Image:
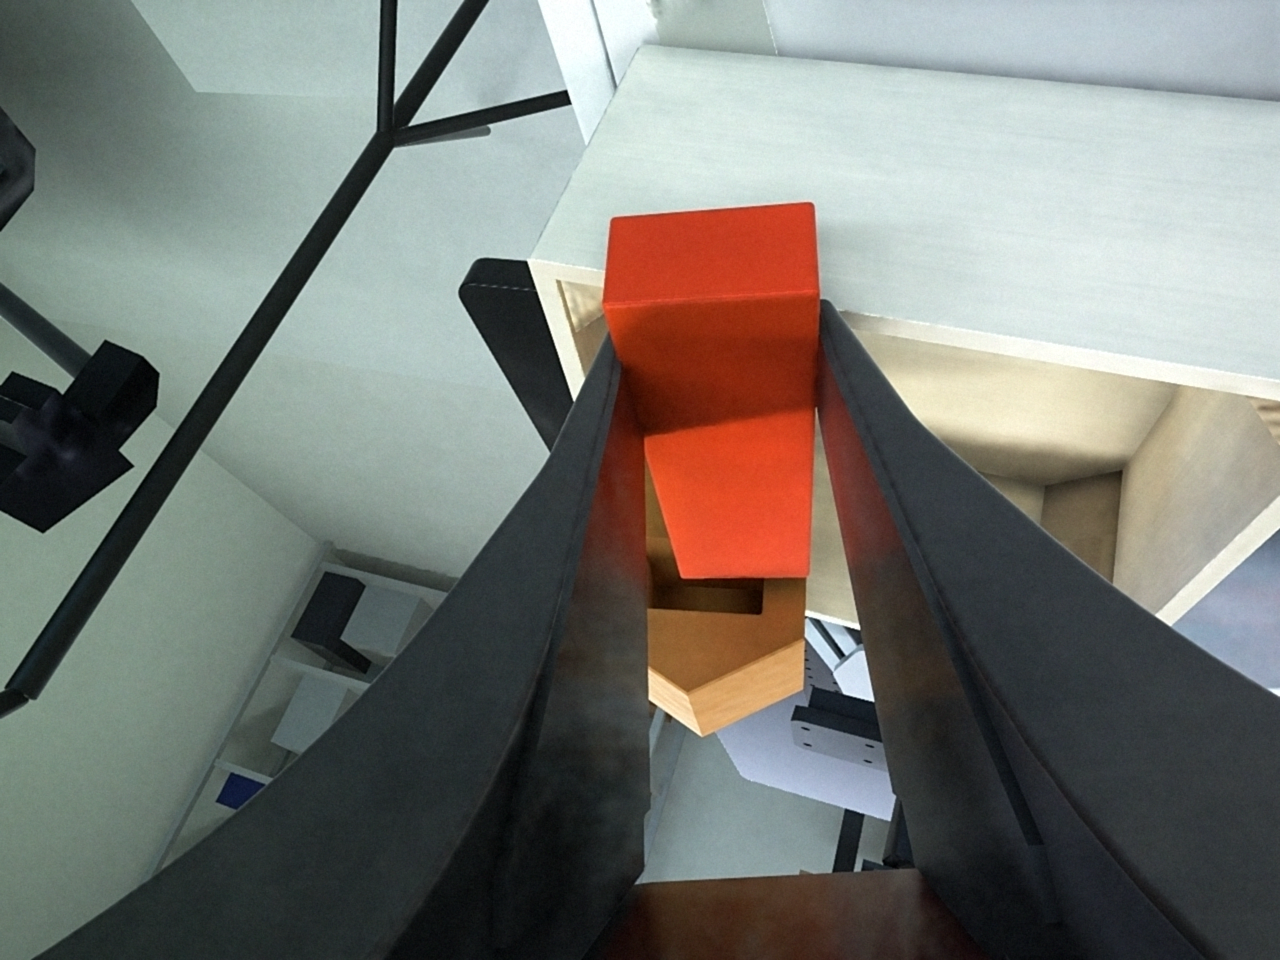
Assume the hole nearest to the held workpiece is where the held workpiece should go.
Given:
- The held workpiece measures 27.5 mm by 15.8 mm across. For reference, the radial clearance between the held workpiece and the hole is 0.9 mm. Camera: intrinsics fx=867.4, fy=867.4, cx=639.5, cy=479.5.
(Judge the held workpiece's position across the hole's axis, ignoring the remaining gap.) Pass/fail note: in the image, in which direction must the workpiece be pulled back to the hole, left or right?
Left

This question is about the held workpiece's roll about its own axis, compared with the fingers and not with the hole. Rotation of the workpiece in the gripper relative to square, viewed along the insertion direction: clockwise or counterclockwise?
Clockwise

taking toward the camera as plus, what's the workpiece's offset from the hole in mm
-2.4 mm

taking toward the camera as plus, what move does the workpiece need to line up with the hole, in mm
+2.4 mm

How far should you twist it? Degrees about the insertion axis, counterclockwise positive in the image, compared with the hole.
-3.7

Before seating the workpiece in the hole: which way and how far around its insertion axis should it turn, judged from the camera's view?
clockwise 3.7°
